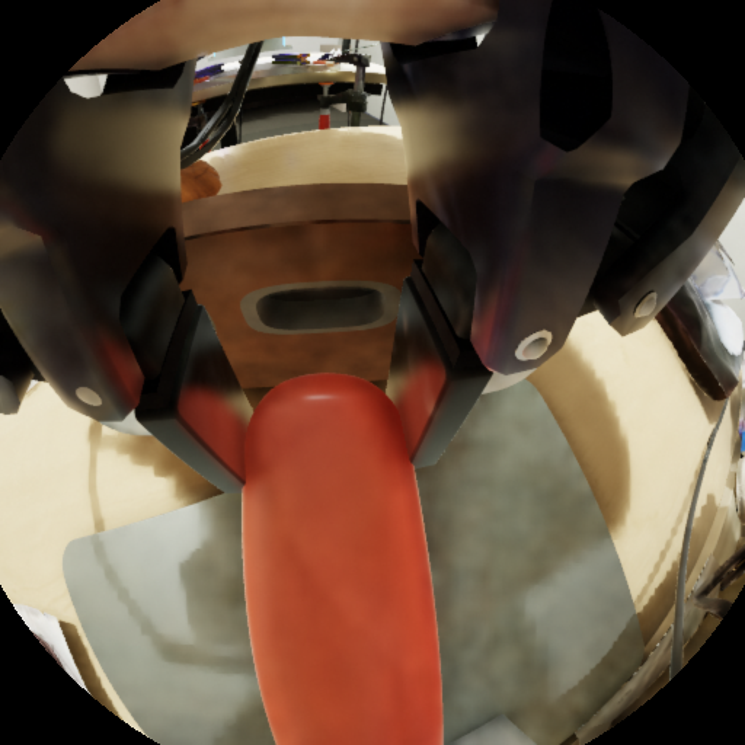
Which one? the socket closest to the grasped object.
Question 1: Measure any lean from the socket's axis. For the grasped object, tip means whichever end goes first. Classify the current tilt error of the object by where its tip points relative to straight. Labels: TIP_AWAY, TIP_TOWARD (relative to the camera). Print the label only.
TIP_TOWARD
